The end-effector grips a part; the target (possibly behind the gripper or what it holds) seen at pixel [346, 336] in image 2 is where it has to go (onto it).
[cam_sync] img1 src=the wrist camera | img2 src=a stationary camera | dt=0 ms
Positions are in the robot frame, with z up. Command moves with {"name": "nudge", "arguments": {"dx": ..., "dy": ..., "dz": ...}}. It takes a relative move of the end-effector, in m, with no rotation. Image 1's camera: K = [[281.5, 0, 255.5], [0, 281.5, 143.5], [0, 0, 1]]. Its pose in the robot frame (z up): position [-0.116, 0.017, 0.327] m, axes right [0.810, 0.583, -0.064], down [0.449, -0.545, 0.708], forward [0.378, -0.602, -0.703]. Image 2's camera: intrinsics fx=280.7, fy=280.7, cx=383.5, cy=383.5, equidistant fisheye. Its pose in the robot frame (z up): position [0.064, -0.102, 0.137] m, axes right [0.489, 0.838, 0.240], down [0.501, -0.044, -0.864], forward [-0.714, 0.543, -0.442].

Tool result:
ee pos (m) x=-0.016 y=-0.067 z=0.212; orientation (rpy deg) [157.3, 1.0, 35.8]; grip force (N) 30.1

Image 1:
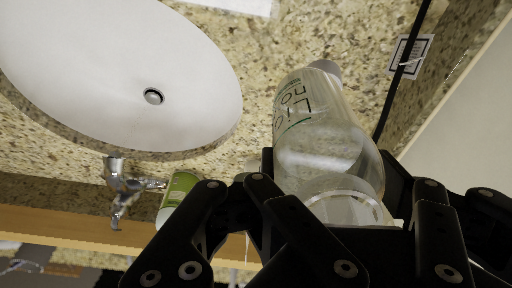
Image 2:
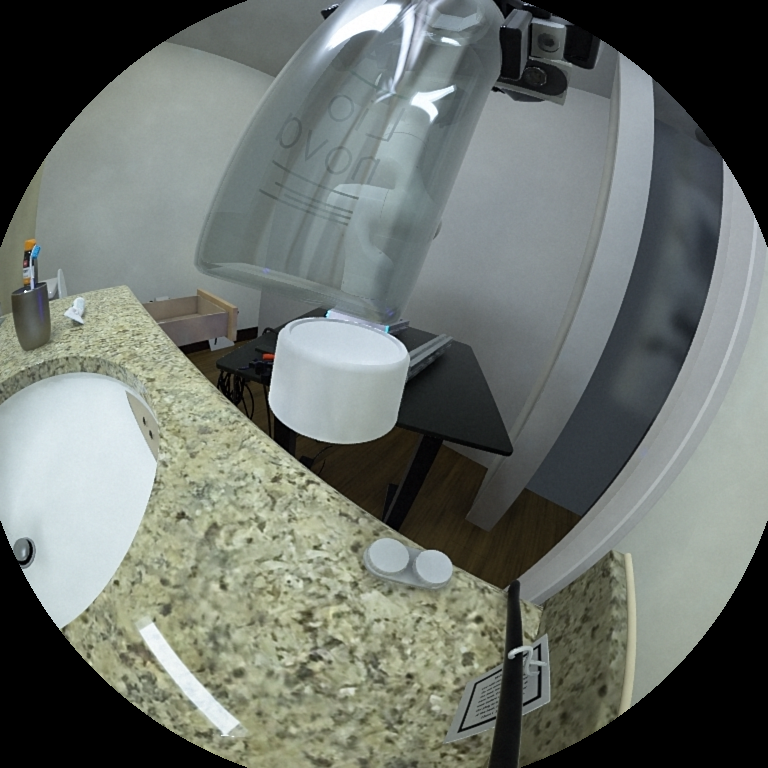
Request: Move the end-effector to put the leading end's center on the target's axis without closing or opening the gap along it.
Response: {"name": "nudge", "arguments": {"dx": 0.010, "dy": 0.012, "dz": 0.000}}
